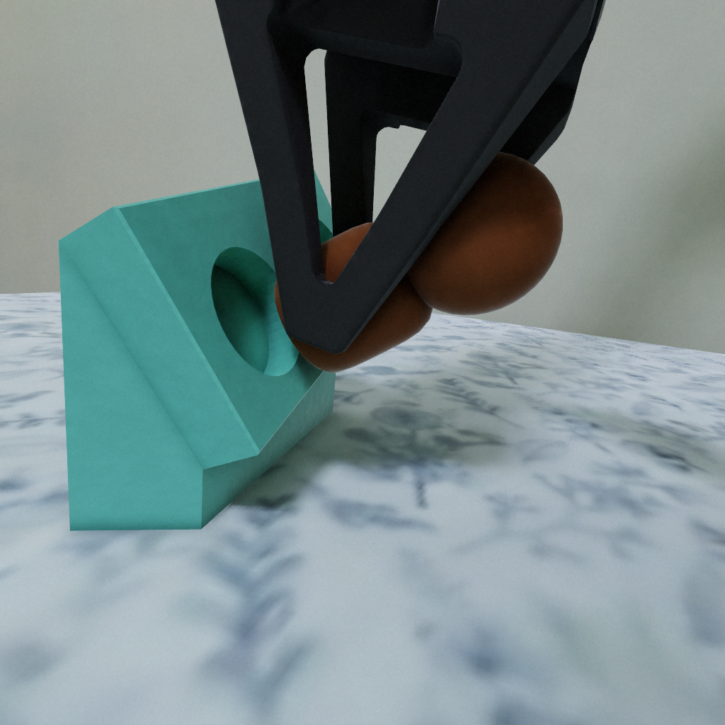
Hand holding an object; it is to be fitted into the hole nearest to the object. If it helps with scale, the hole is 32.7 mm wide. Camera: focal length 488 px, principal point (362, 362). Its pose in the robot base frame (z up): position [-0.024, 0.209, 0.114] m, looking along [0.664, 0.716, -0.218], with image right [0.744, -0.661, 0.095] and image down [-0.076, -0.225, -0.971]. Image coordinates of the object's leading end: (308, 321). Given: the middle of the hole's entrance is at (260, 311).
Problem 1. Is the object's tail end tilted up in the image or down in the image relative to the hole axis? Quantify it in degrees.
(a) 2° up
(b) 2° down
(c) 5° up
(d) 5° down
c
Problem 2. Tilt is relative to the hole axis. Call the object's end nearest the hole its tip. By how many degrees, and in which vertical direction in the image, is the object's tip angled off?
5° down
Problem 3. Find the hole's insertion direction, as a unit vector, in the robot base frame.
[-0.40, 0.80, -0.45]
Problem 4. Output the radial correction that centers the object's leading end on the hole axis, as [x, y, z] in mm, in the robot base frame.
[-13.7, -4.2, 4.8]
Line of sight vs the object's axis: 65°
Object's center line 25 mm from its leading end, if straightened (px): (391, 289)
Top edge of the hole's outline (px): (233, 246)
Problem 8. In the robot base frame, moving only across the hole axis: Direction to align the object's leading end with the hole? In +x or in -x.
-x
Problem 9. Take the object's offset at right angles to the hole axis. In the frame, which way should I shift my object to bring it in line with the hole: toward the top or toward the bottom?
top
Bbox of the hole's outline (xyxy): [211, 247, 300, 375]
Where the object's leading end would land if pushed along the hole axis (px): (296, 326)
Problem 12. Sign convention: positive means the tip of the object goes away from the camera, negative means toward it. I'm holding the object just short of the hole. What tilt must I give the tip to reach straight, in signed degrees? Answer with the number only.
3
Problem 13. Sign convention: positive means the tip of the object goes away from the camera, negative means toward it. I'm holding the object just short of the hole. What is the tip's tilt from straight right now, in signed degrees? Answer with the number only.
-3
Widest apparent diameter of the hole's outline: 137 px
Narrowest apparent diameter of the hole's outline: 75 px
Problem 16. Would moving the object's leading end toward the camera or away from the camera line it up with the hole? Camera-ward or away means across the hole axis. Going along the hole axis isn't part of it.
Toward
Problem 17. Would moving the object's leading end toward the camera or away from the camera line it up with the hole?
Toward
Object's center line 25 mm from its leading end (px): (389, 280)
